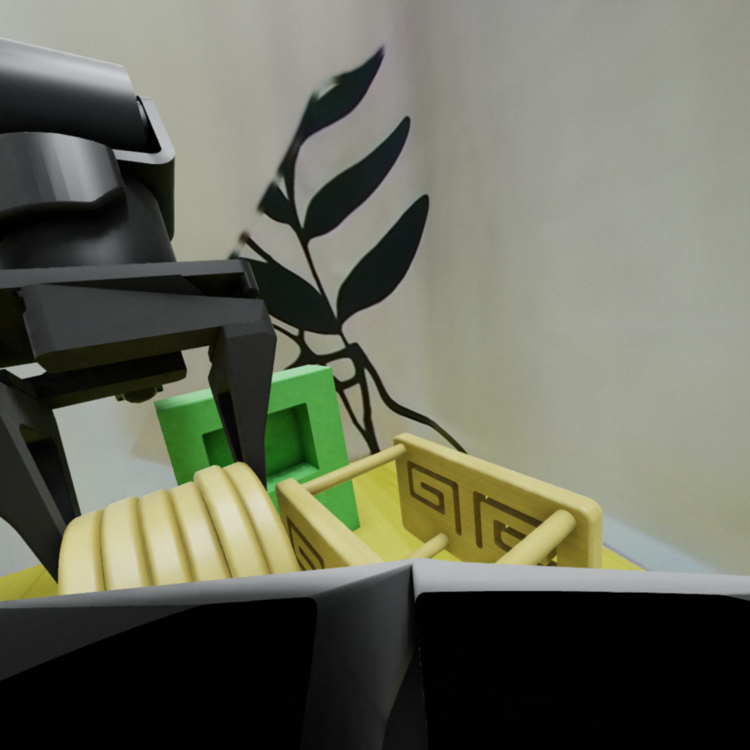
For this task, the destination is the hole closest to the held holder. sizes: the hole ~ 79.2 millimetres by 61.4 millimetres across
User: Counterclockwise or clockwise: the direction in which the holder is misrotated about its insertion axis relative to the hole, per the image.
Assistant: clockwise
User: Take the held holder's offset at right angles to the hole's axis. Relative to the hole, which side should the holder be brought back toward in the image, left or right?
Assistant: Left
